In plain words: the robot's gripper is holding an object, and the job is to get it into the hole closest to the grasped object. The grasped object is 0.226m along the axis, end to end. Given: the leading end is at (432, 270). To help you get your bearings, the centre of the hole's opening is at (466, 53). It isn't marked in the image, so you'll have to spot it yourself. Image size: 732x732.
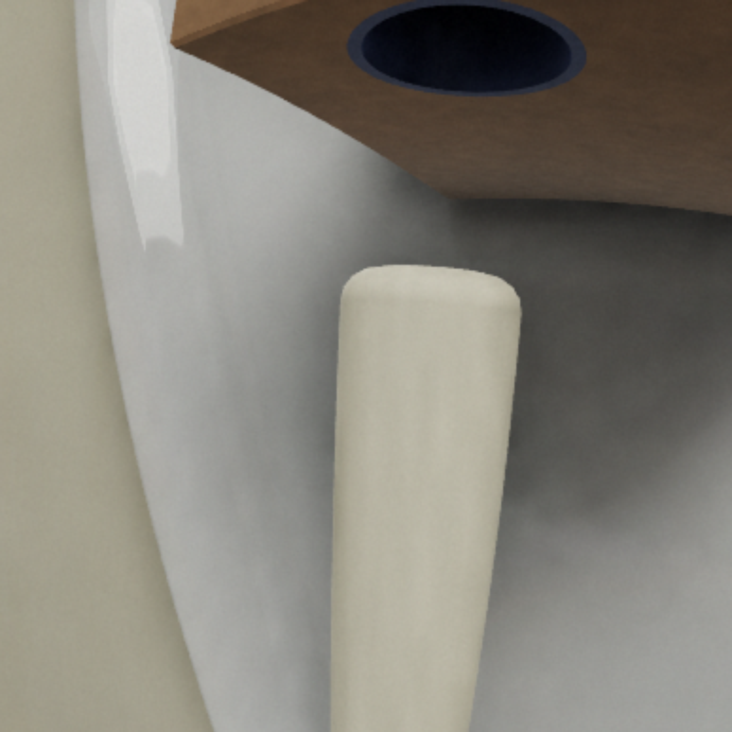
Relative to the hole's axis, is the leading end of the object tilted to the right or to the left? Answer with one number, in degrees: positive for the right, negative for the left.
1
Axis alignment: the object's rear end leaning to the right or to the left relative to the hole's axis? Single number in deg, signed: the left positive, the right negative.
1
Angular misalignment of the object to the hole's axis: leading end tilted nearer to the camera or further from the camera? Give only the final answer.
Nearer
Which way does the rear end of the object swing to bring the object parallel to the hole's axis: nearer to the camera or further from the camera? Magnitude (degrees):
Nearer, 4 deg
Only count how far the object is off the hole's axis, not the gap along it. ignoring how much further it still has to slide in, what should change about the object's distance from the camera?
make it closer
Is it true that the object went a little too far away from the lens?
Yes
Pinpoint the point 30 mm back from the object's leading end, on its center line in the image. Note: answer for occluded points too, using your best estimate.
(408, 609)
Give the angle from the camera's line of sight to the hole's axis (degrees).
61 deg
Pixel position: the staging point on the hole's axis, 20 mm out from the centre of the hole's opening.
(456, 283)
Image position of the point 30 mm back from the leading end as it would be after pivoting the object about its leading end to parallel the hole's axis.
(411, 620)
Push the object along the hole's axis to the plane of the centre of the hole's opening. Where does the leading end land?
(442, 67)
